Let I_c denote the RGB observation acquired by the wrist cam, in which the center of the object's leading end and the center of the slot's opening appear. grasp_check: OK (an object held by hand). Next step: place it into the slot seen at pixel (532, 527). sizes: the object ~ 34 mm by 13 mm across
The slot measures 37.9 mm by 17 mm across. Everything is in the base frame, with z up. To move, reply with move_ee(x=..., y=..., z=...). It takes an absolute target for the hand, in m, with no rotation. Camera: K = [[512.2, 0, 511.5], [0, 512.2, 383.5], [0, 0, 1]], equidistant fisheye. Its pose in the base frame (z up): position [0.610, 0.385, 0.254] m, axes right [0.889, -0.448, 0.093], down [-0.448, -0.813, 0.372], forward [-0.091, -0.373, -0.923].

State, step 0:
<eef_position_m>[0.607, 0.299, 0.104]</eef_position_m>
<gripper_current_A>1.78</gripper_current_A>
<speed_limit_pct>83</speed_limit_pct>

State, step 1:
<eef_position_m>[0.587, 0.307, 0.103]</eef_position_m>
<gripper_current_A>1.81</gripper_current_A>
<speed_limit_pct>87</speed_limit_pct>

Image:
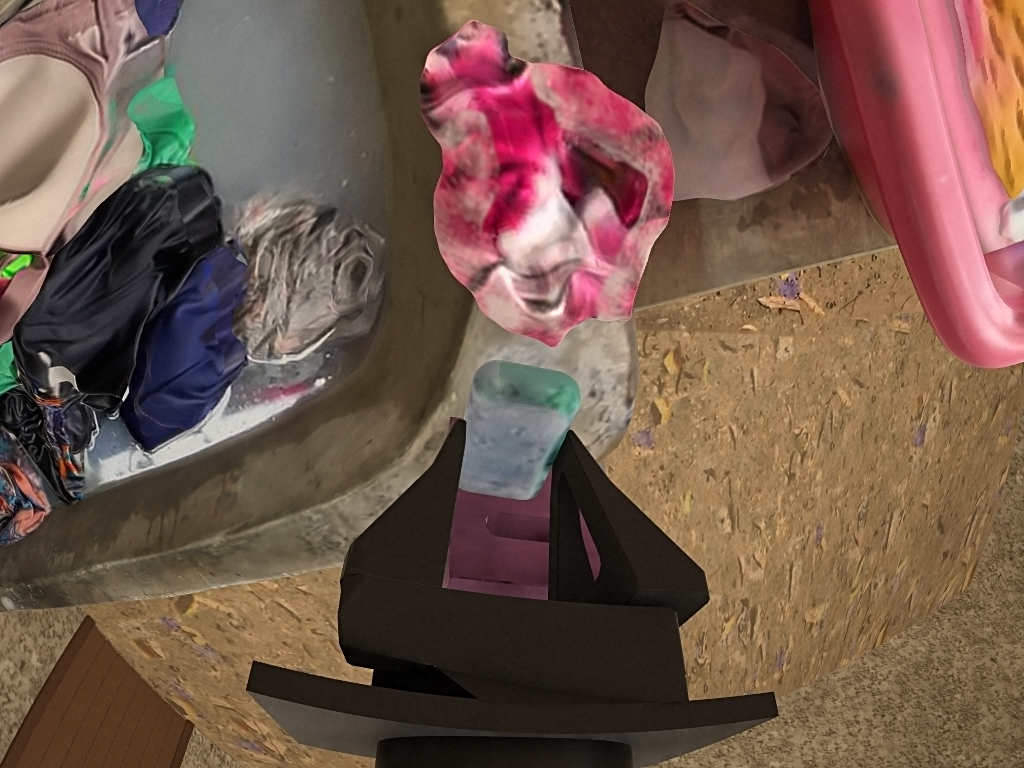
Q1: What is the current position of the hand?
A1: [0.587, 0.307, 0.103]
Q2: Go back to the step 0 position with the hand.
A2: move_ee(x=0.607, y=0.299, z=0.104)
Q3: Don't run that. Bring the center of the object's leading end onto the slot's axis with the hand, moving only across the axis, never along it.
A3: move_ee(x=0.601, y=0.295, z=0.108)
